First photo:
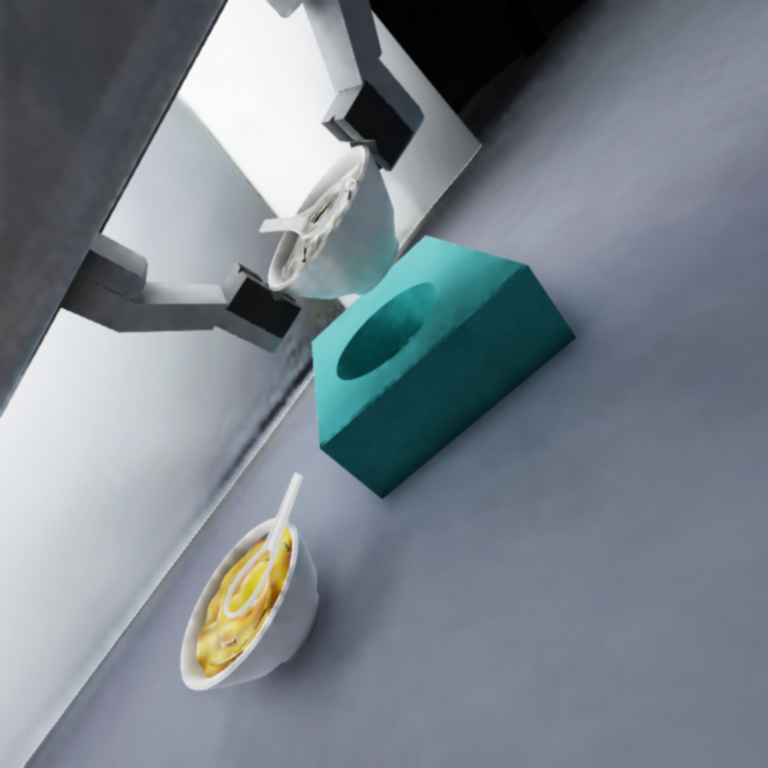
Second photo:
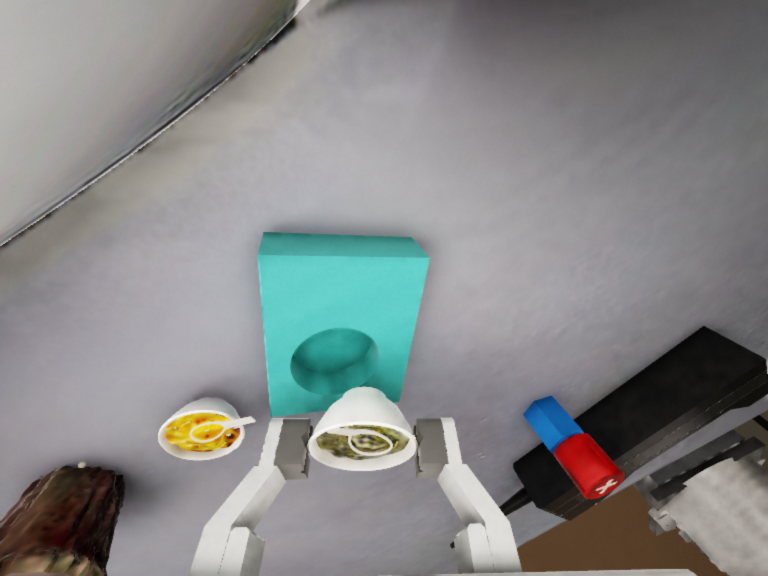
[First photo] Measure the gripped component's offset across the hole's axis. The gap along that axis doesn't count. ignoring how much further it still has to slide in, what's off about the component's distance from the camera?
it's too close

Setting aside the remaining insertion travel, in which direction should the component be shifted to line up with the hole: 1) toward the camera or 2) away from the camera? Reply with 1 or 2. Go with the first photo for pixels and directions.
2

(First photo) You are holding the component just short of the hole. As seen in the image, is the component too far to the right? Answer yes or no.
Yes

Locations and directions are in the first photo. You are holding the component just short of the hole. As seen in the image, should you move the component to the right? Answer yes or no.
No

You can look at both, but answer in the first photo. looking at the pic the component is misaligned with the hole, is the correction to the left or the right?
to the left

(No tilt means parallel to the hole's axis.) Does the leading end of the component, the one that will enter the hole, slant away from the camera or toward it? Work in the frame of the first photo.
away

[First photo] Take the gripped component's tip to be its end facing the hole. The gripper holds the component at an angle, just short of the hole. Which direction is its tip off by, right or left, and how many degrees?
Right, 11 degrees
